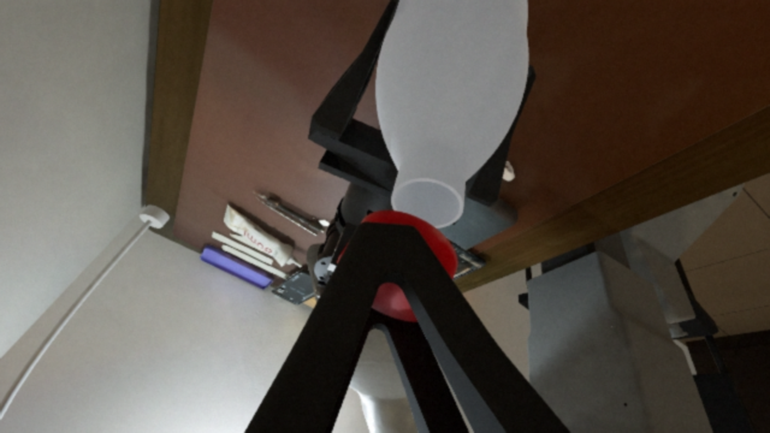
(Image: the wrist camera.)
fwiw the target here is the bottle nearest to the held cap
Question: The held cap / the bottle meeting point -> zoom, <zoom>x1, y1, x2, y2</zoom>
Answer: <zoom>280, 100, 500, 320</zoom>
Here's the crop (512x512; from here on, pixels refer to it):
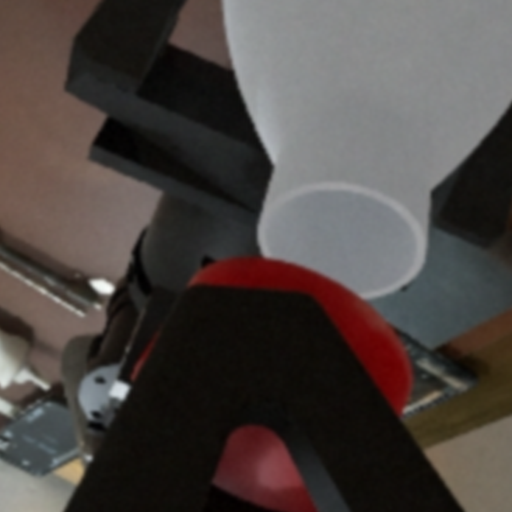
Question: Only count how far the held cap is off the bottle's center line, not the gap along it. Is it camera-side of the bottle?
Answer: Yes.
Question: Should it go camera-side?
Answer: No.
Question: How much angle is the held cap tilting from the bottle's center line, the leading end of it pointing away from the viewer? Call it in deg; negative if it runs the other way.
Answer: 1
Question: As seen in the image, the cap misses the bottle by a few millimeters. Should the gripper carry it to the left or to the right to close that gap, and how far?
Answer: To the right, 3 mm
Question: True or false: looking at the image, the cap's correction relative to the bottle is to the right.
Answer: True
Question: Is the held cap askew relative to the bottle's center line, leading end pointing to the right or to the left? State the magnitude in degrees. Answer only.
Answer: right, 12 deg
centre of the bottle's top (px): (339, 246)
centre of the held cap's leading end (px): (294, 345)
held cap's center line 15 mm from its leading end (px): (245, 440)
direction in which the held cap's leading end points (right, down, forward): [0.42, -0.67, 0.61]
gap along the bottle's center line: 20 mm
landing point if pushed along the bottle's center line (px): (318, 232)
